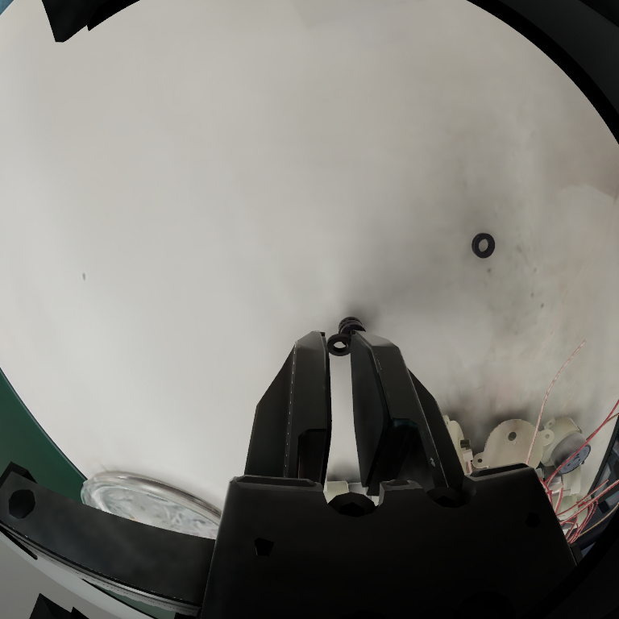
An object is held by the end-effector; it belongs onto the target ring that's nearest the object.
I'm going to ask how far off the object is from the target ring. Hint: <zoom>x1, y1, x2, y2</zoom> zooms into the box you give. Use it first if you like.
<zoom>290, 300, 390, 400</zoom>
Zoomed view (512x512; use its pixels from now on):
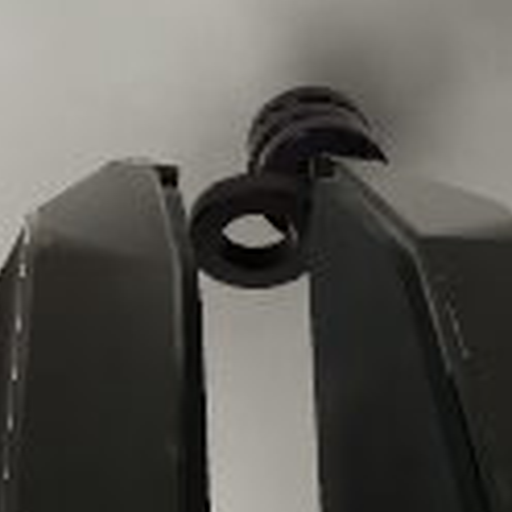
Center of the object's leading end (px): [256, 220]
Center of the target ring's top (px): [325, 189]
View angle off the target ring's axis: 29°
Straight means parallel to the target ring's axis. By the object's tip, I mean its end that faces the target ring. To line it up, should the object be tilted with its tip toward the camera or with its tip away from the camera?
Tilt it 15° with its tip away from the camera.
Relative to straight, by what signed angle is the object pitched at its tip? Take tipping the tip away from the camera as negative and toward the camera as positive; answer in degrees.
+15°
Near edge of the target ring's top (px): [315, 128]
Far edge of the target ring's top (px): [334, 248]
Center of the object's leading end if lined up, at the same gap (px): [330, 212]
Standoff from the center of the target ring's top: 3.2 mm
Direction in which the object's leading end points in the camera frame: [0.03, -0.62, 0.79]
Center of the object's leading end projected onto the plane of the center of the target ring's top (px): [253, 198]
